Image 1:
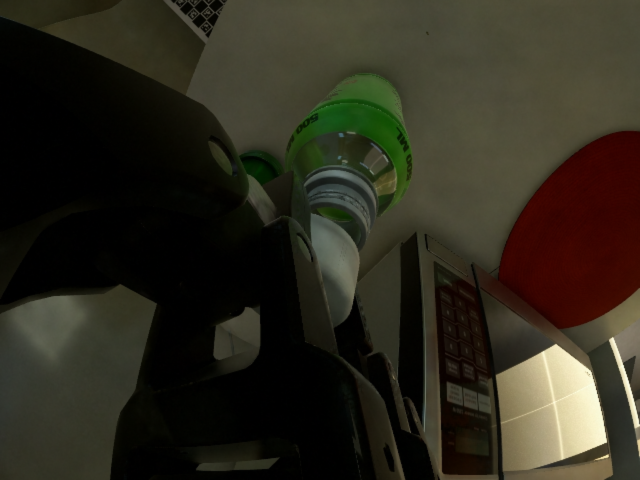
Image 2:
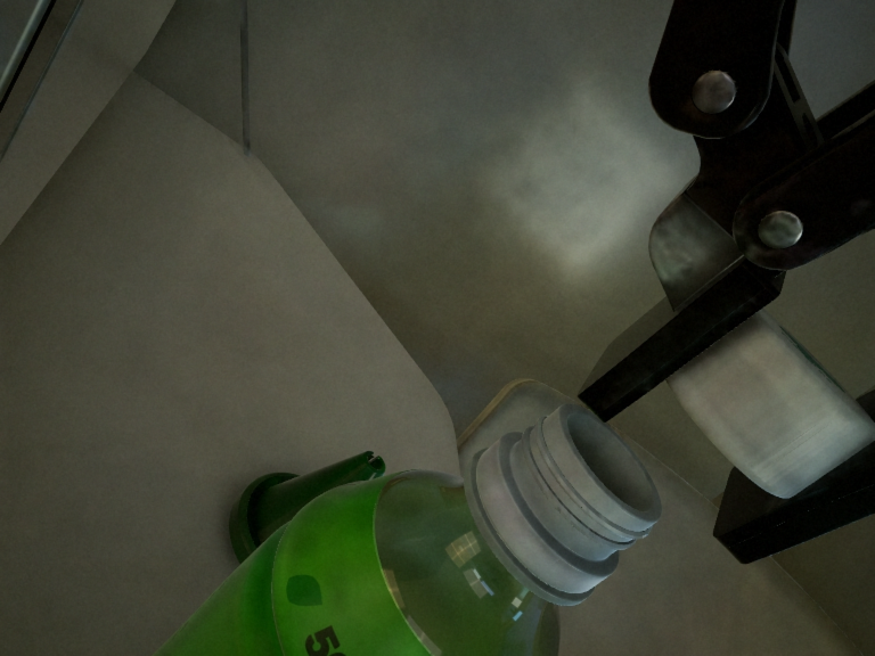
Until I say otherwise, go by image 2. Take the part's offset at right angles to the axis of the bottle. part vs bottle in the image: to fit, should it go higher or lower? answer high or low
high
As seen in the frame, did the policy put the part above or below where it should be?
Below
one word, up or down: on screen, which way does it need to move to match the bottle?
up
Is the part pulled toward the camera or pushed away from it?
pushed
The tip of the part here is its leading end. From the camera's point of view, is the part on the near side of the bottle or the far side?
The far side.
